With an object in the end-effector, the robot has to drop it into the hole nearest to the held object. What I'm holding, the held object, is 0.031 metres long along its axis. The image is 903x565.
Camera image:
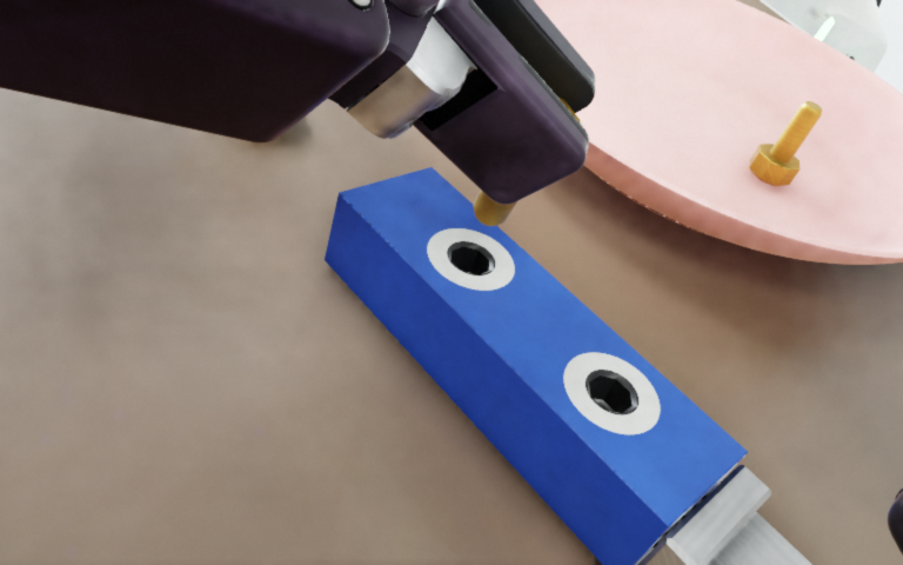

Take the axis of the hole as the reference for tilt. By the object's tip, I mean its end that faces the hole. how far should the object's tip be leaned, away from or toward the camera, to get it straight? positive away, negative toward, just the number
-11°
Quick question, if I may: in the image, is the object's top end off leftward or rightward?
It is off 7° rightward.
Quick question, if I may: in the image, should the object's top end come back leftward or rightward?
It should come back 7° leftward.
